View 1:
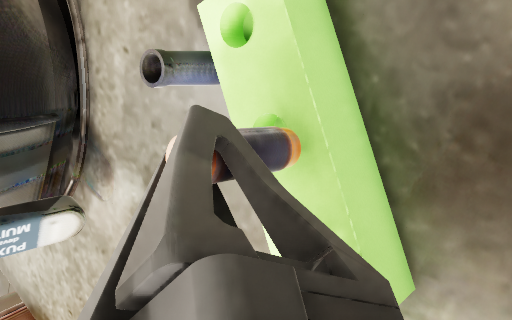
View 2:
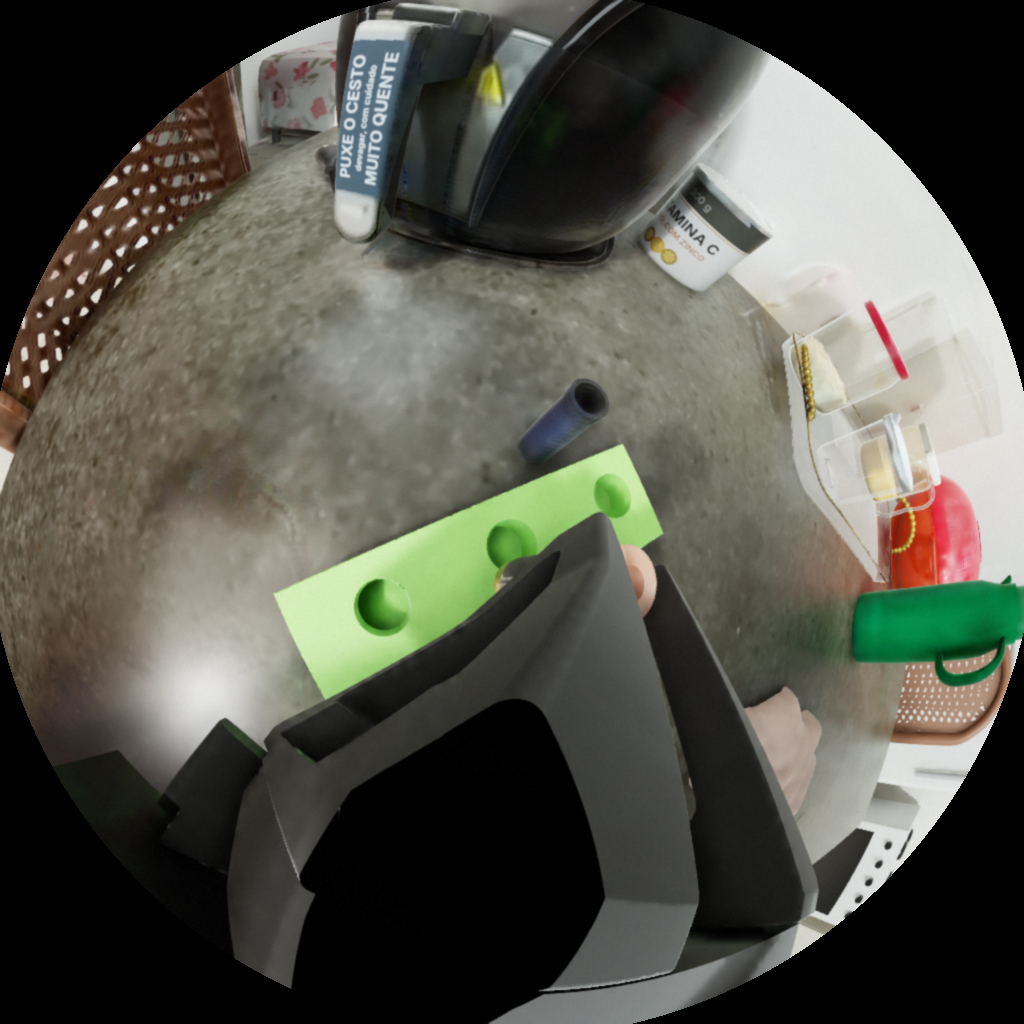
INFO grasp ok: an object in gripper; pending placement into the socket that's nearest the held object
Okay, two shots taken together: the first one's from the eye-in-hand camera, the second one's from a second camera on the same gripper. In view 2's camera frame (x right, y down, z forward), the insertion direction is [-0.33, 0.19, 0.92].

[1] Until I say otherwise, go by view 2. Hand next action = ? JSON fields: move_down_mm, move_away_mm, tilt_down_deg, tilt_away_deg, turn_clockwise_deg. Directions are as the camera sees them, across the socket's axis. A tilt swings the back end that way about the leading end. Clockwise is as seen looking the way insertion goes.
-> {"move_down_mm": -13.7, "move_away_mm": 4.0, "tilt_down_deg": -1, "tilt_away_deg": -3, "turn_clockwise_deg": 0}
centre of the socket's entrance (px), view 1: (269, 135)
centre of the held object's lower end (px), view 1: (284, 147)
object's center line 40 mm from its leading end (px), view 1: (219, 155)
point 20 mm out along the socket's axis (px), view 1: (240, 141)
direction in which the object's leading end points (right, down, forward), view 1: [0.61, -0.09, 0.79]
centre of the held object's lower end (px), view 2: (516, 584)
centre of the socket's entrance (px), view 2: (512, 545)
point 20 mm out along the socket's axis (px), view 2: (533, 539)
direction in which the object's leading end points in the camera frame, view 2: [-0.39, 0.17, 0.90]
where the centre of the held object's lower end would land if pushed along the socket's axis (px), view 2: (508, 584)
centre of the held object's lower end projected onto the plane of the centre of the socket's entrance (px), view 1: (295, 145)

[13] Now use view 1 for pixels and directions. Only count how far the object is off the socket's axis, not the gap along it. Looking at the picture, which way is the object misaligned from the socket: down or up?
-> Down

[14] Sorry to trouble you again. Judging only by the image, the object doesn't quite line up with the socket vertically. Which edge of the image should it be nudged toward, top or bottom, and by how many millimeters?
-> Top, 6.3 mm
